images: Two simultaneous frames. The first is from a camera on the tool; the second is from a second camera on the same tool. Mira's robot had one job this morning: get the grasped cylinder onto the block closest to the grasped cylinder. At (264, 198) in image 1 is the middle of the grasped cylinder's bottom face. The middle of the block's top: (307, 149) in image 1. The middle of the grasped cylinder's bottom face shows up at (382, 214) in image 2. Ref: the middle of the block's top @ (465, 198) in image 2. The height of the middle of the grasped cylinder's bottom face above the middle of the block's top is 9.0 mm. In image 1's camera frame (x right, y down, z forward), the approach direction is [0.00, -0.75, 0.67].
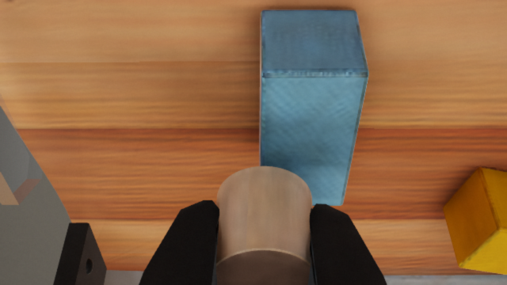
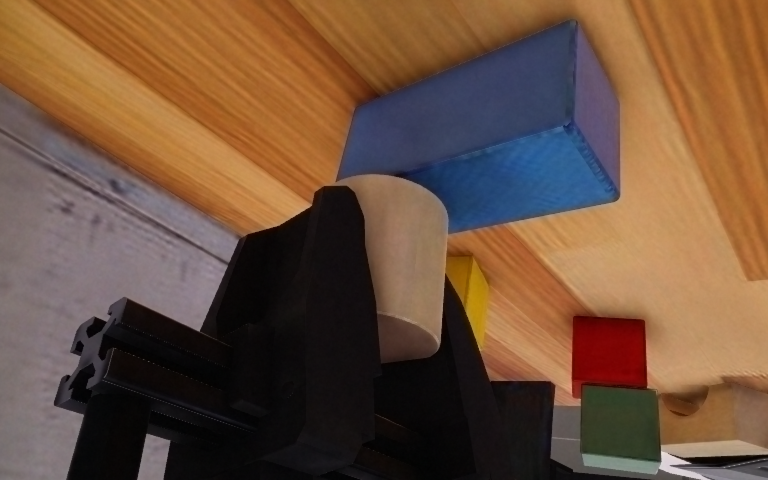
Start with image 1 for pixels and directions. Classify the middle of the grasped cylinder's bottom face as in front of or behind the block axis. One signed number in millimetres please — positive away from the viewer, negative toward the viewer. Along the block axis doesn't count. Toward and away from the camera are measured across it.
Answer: 11

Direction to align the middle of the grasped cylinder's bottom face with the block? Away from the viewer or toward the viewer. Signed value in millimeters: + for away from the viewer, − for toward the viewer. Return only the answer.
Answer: -11

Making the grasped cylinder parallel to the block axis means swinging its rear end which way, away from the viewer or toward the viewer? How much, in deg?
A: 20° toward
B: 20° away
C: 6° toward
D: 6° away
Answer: D

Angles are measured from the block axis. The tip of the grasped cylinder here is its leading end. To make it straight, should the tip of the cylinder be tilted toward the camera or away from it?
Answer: The tip should be tilted 6° toward the camera.
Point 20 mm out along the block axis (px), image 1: (312, 203)
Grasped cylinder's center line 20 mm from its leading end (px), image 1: (263, 251)
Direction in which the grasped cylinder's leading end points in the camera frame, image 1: [0.02, -0.68, 0.74]
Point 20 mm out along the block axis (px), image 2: (455, 277)
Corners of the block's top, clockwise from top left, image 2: (329, 194), (570, 123), (622, 203), (397, 247)
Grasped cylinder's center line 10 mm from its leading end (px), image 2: (377, 252)
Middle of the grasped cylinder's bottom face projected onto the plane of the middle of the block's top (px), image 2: (389, 180)
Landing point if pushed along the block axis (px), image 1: (263, 175)

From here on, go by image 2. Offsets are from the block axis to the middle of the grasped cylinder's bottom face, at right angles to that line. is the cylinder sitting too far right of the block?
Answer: no

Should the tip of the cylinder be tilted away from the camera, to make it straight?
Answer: No

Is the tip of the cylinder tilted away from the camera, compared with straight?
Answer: Yes
